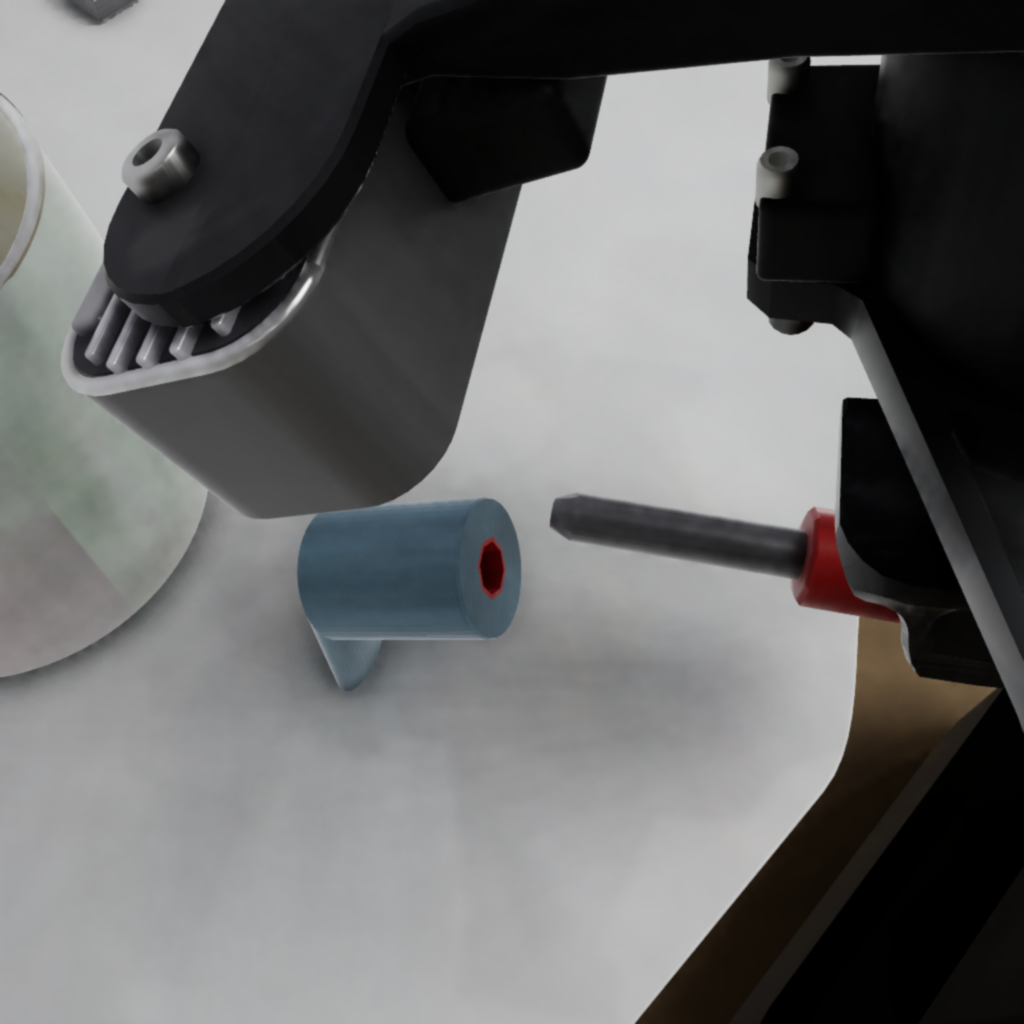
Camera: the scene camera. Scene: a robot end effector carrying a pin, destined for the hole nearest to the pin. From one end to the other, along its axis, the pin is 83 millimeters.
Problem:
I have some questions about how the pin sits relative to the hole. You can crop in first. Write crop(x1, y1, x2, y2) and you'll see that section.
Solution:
crop(410, 350, 750, 690)
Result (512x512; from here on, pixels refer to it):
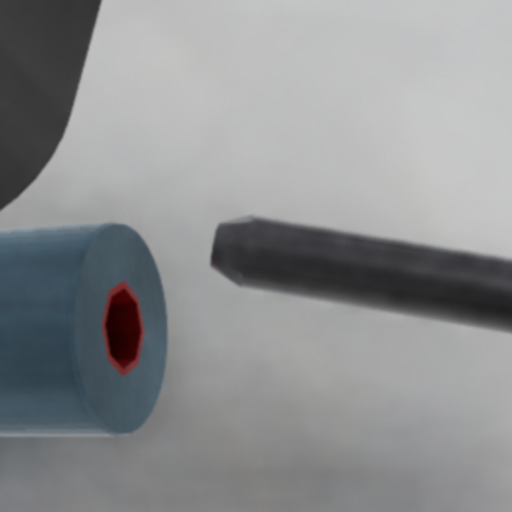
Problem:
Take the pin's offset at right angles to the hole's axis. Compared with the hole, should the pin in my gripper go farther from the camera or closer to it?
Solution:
It should go closer to the camera.
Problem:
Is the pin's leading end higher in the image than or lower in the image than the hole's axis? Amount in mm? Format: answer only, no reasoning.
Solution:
Higher, 9 mm
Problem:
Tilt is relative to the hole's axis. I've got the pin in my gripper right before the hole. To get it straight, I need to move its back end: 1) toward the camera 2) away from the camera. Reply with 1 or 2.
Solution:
1
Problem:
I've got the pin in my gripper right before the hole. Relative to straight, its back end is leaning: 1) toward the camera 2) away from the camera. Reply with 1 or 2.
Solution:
2
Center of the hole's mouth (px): (123, 328)
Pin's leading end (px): (213, 245)
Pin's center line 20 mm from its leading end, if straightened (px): (380, 235)
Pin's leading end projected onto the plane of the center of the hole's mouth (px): (125, 250)
